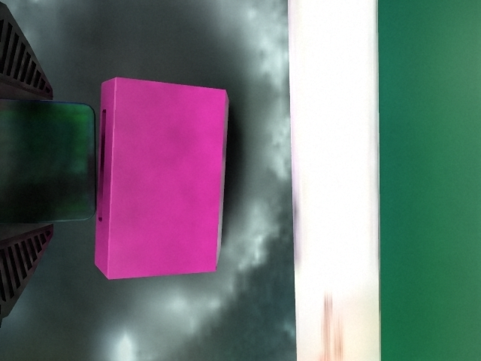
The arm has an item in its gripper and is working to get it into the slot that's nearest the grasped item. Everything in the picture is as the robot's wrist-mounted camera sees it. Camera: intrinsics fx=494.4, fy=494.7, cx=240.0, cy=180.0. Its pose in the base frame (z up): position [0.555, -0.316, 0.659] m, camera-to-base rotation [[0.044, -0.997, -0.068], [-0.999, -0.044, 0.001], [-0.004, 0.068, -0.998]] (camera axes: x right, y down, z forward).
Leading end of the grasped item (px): [94, 162]
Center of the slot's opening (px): [102, 165]
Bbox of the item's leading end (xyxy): [92, 107, 96, 216]
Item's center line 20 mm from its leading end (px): [45, 161]
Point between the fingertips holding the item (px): [22, 161]
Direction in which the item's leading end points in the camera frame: [0.87, -0.01, 0.49]
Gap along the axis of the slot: 0.0053 m
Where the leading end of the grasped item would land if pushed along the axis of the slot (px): [106, 162]
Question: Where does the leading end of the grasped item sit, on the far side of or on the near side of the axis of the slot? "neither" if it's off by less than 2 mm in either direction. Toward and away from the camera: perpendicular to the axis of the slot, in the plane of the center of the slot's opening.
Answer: Near side
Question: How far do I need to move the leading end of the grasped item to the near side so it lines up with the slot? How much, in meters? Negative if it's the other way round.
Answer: -0.0088
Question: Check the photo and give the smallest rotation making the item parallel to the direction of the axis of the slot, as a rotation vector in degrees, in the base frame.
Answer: [-1, 1, -2]
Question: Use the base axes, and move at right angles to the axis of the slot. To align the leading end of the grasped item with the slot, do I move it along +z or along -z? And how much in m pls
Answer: 0.0077 m -z
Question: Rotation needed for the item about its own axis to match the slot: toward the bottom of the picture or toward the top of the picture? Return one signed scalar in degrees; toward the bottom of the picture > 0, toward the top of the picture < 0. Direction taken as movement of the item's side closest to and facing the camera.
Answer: 3
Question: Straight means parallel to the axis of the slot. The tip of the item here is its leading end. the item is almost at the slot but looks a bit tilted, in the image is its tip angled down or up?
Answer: its tip is angled up.
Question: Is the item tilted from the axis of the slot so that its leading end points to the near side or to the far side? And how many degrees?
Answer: 1° to the far side
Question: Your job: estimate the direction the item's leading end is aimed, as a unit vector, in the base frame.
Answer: [0.02, -0.87, -0.49]
